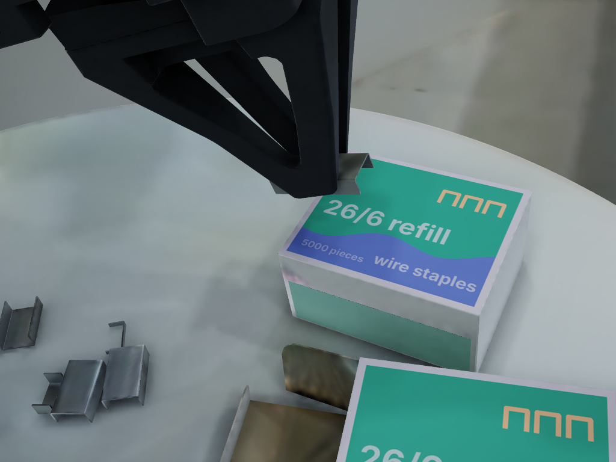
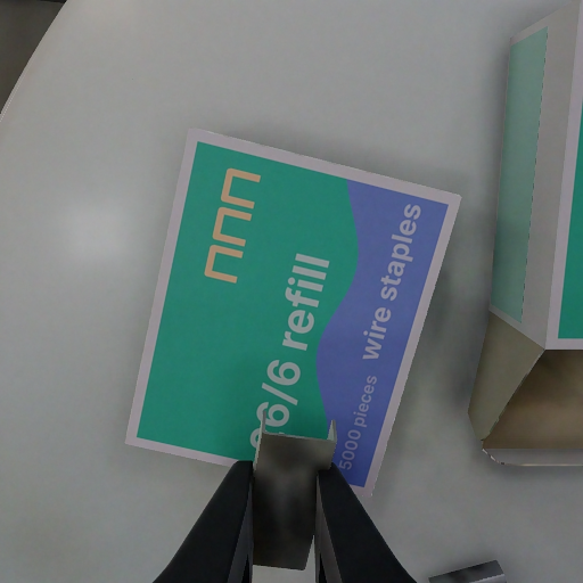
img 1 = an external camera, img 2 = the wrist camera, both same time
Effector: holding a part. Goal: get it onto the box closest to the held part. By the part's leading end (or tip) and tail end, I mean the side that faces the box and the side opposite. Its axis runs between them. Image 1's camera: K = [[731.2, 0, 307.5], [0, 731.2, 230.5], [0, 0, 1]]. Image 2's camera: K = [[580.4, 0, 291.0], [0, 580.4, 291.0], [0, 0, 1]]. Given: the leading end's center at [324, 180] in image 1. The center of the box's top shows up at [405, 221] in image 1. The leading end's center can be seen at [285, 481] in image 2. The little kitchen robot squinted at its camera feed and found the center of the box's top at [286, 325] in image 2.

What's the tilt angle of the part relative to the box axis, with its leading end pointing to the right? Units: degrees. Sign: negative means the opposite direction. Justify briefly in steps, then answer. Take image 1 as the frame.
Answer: Leading end at [324, 180]
10 mm back along its center line: [313, 156]
If it were straight, that would be at [320, 156]
The difference has a component of 7.4 px to the left
At about 3.3 px/mm, that's 7.4 / 3.3 = 2.2 mm
Its tail end leans asin(2.2 / 10) = 13° that way, so its leading end points to the right
So: 13
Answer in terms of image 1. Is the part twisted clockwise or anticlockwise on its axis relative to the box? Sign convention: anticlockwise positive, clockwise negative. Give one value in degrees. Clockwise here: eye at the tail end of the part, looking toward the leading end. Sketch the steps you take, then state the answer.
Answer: Across its leading end, its midline runs from [283, 180] to [367, 180]
Matched to the box, that would run from [285, 178] to [366, 183]
So it's rolled about 5° anticlockwise
So: 5
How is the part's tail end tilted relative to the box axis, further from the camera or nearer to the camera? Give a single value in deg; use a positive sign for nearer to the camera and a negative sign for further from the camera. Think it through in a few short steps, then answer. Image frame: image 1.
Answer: Leading end at [324, 180]
10 mm back along its center line: [313, 156]
If it were straight, that would be at [320, 156]
The difference has a component of 1.4 px further from the camera
At about 2.16 px/mm, that's 1.4 / 2.16 = 0.6 mm
Its tail end leans asin(0.6 / 10) = 3° that way, so its leading end points nearer to the camera
So: -3
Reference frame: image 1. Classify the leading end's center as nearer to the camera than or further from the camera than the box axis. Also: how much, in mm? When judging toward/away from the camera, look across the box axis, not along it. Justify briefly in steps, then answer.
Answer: Image 1: leading end at [324, 180], box at [405, 221]
Image 2: leading end at [285, 481], box at [286, 325]
Let g be the gap along the axis, d the offset away from image 1's camera, and s the offset to the right in image 1
s ≈ -24.0 mm
In image 1 it looks 14.2 mm out along the axis: 0.69 g + 0.72 d + 0.05 s = 14.2
In image 2 it looks -0.2 mm across the axis (right is positive): -0.97 d - 0.25 s = -0.2
Solving: g = 15.6 mm, d = 6.4 mm
So: 6.4 mm further
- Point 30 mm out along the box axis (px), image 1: [401, 149]
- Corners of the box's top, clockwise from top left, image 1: [347, 148], [533, 190], [479, 315], [275, 253]
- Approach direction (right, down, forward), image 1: [0.13, 0.68, 0.72]
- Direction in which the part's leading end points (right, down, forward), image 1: [0.35, 0.69, 0.63]
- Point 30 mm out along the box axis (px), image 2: [286, 379]
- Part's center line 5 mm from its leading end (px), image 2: [285, 502]
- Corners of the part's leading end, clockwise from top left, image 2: [263, 410], [335, 419], [305, 543], [241, 536]
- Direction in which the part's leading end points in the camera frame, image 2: [0.00, -0.43, 0.90]
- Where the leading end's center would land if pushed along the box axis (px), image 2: [285, 441]
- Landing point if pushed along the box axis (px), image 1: [329, 215]
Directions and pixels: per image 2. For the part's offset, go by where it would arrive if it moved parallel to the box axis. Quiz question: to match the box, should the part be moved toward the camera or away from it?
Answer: Toward it
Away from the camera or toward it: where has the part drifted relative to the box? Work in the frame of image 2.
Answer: Away from it
